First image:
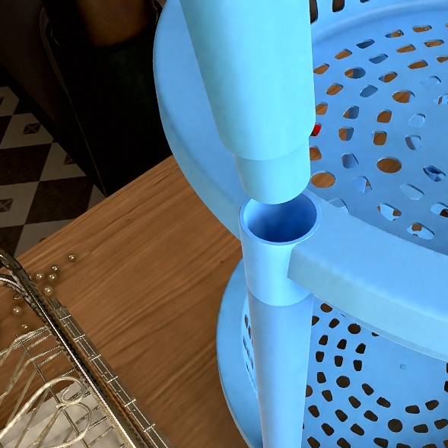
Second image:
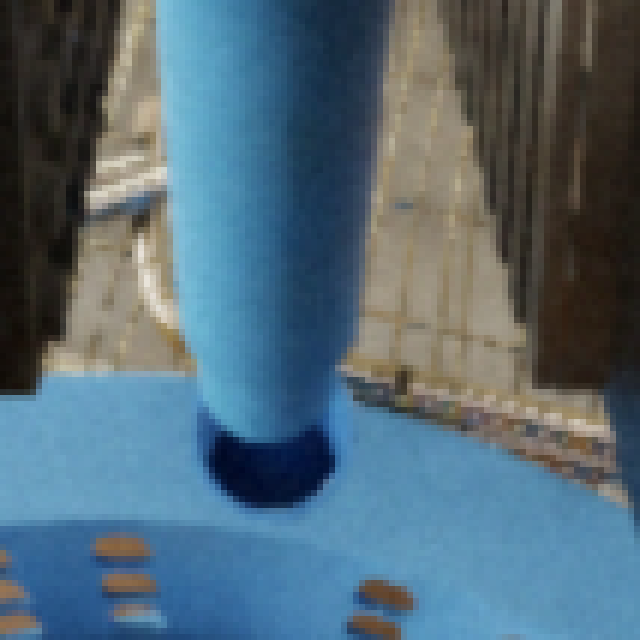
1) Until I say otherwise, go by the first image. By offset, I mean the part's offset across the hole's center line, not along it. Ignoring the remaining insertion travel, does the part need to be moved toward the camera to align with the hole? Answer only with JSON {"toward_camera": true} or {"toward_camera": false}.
{"toward_camera": false}
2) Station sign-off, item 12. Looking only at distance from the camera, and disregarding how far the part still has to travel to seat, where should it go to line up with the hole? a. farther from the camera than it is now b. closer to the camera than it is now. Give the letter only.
a
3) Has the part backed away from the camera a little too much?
No
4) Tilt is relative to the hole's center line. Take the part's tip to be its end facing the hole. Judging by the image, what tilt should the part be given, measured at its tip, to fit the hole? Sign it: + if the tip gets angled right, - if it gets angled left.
-6°
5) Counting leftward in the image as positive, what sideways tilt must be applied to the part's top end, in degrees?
-6°
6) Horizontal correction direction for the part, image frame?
right
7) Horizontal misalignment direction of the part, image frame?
left
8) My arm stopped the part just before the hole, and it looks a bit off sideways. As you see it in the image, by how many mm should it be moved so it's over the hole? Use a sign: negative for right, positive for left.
-1.0 mm
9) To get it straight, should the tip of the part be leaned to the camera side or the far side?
Lean it 7° to the camera side.
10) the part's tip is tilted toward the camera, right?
no
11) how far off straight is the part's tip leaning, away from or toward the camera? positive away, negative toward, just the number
+7°
